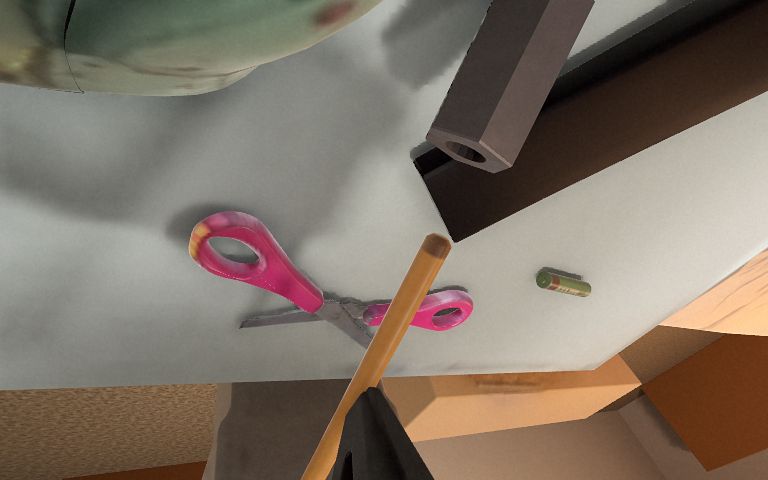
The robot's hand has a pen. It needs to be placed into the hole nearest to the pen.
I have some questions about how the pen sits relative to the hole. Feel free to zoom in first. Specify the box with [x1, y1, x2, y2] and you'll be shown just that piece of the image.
[250, 60, 550, 360]
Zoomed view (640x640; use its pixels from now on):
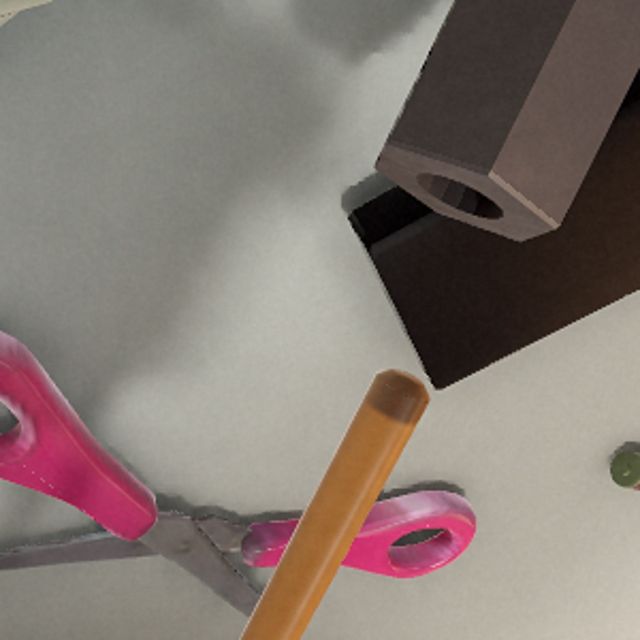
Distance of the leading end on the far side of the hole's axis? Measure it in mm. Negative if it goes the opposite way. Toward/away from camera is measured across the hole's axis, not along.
2
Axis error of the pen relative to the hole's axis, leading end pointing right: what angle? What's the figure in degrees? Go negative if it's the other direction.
0.9
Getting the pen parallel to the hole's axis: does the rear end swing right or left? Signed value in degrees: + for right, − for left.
0.9
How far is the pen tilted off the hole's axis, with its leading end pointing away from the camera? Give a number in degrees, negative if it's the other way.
-14.9
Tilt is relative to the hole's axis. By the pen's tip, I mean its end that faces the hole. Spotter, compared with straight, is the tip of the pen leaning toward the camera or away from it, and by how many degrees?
Toward the camera, 14.9°
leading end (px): [407, 377]
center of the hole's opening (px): [459, 196]
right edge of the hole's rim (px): [503, 217]
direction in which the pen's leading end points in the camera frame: [0.40, -0.86, -0.31]
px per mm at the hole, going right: 8.4
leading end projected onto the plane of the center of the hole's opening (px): [488, 215]
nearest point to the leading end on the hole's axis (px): [377, 362]
